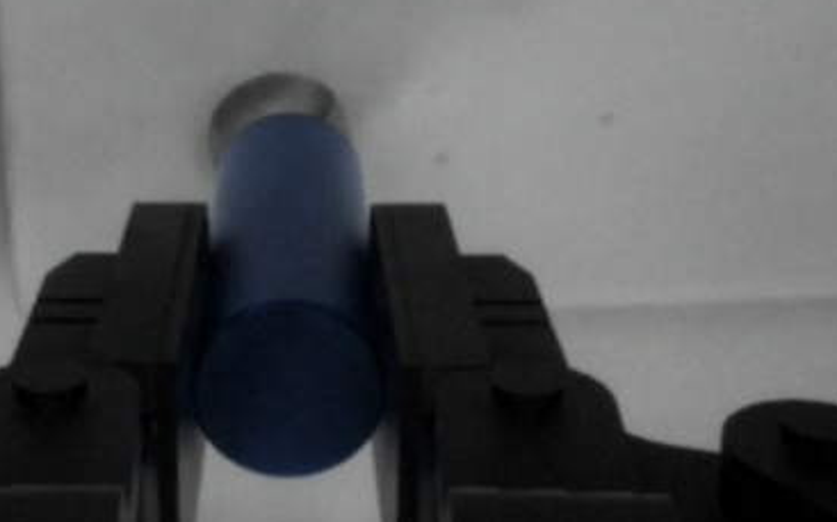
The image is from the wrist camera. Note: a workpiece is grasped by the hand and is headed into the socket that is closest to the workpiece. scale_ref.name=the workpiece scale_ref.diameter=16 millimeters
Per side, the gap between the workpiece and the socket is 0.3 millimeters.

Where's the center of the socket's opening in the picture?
(279, 138)
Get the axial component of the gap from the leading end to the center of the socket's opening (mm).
14 mm
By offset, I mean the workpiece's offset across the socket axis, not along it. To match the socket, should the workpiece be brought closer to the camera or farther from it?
Farther
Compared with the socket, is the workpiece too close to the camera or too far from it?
Too close
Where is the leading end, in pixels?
(289, 180)
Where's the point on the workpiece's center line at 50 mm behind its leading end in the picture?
(288, 391)
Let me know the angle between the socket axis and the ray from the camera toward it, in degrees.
27°
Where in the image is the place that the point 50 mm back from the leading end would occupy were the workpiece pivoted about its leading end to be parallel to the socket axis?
(344, 467)
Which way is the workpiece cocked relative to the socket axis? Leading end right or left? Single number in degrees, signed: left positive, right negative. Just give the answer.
-4
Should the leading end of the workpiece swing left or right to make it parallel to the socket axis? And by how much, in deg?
Left, 4°
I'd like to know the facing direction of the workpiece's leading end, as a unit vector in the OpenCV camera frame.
[0.01, -0.28, 0.96]
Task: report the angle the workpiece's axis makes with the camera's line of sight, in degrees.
20°
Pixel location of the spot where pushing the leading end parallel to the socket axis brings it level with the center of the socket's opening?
(278, 123)
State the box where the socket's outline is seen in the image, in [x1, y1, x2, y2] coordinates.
[208, 73, 350, 200]
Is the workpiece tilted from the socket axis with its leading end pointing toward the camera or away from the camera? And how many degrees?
Away, 9°
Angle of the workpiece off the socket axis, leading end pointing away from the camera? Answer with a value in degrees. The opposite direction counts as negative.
9
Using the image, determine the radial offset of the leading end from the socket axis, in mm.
2 mm
